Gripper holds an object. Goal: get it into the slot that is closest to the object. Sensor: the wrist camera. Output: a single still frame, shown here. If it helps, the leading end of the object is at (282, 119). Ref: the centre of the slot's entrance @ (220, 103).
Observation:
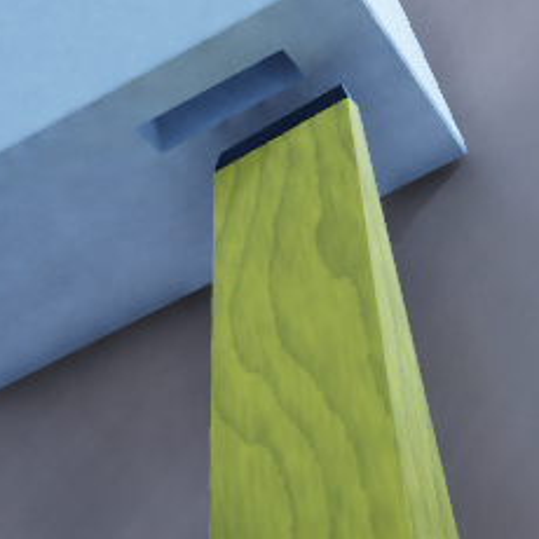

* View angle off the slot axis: 50 degrees
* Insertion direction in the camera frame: [-0.26, -0.72, 0.65]
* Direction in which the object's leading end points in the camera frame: [-0.10, -0.64, 0.76]
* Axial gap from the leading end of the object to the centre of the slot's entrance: 5 mm
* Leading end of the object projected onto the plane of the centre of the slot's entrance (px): (274, 97)
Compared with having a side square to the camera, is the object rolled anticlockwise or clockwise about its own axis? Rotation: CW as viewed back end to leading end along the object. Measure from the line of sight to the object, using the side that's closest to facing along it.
Anticlockwise
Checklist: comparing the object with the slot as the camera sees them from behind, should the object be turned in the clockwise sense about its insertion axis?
Yes
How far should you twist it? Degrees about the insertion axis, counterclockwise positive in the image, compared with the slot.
-7
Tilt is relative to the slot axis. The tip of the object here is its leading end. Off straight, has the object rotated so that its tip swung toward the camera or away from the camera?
Away from the camera
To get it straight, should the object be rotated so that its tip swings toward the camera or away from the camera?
Toward the camera
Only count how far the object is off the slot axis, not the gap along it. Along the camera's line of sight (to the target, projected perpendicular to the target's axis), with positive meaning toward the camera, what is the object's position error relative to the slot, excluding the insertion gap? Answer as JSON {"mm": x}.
{"mm": -3}
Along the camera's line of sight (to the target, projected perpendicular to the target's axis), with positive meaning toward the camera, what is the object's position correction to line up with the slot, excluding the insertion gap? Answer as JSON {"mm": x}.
{"mm": 3}
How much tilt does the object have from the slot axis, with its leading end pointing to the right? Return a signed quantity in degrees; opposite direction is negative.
8
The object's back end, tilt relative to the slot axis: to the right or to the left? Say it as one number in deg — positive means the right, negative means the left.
-8
